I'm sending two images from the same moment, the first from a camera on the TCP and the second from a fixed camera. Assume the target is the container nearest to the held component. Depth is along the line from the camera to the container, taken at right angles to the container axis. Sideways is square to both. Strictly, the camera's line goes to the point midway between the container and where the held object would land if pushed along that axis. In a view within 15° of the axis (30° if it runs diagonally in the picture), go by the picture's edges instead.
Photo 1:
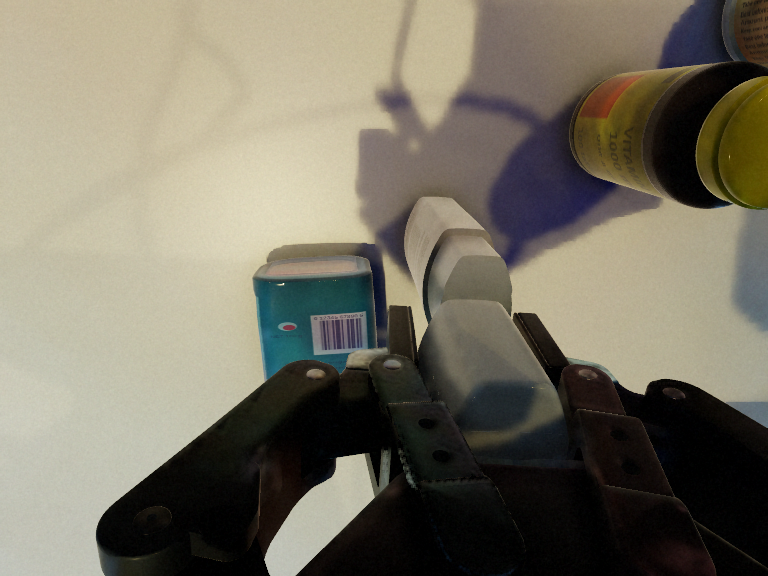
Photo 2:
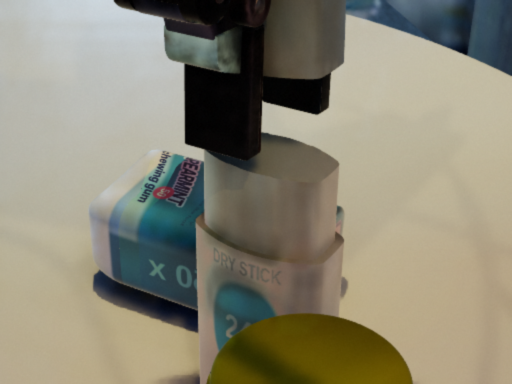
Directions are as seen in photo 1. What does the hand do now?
Move the held component 11.3 mm to the right and 2.8 mm nearer to the camera. Then push it straight on.
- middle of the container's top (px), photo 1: (475, 312)
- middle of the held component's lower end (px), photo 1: (463, 370)
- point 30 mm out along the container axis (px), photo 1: (499, 353)
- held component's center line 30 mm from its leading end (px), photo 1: (487, 436)
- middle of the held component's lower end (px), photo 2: (263, 56)
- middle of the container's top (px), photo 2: (270, 154)
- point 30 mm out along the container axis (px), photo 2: (272, 57)
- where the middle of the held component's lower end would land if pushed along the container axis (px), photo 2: (262, 136)
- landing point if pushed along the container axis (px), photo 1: (448, 333)
